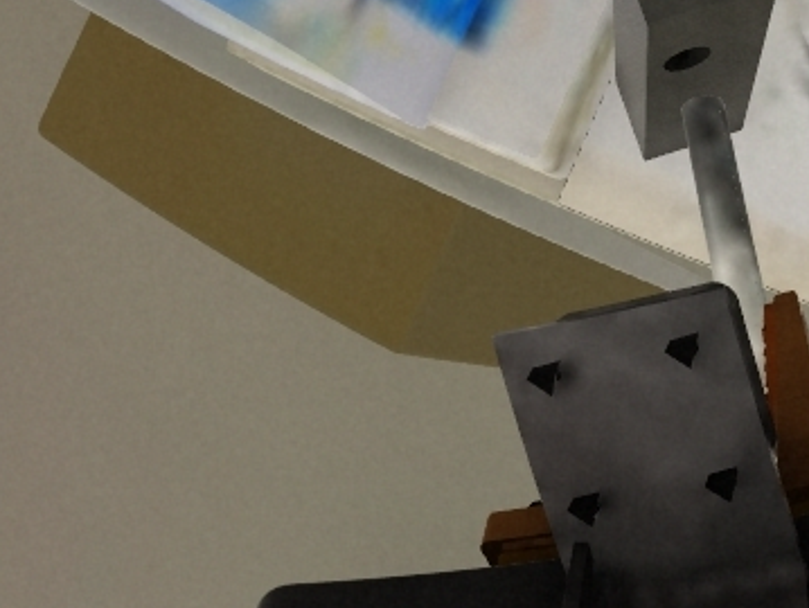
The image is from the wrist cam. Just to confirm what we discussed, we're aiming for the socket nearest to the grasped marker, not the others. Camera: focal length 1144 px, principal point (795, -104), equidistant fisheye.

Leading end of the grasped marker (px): (702, 103)
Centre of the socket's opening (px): (687, 59)
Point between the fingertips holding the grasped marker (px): (747, 333)
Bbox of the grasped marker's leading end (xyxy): [680, 93, 723, 114]
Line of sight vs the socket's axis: 69 degrees
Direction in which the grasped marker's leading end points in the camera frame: [-0.21, -0.78, 0.59]
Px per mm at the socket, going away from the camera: 1.7
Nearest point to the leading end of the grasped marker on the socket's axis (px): (703, 99)
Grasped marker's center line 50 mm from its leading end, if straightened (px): (791, 328)
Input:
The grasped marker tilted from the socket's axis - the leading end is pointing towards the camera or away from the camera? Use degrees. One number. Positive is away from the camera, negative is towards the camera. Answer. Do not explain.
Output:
9
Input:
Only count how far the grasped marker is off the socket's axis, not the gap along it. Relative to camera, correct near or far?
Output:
Near
